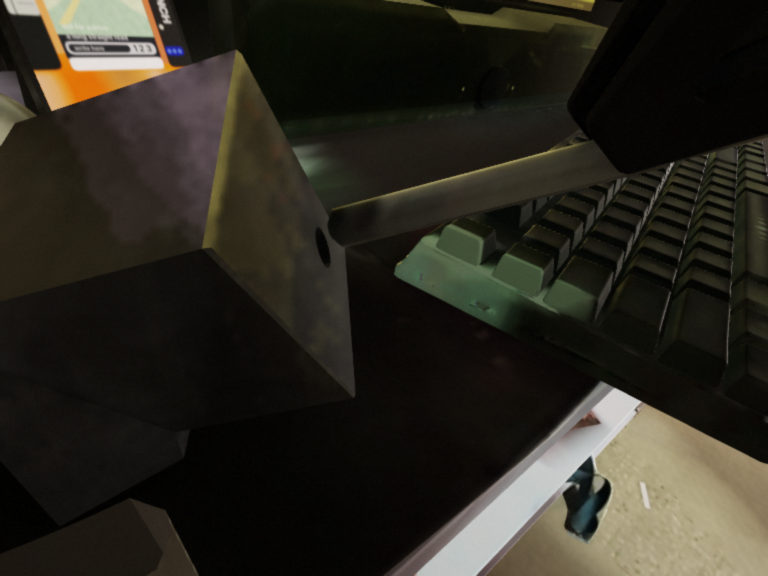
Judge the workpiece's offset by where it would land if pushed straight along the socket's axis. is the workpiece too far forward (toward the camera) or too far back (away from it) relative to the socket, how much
too far forward, 1 mm
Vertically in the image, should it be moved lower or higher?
Lower
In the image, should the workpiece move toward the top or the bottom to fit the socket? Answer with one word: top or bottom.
bottom
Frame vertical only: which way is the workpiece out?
Toward the top
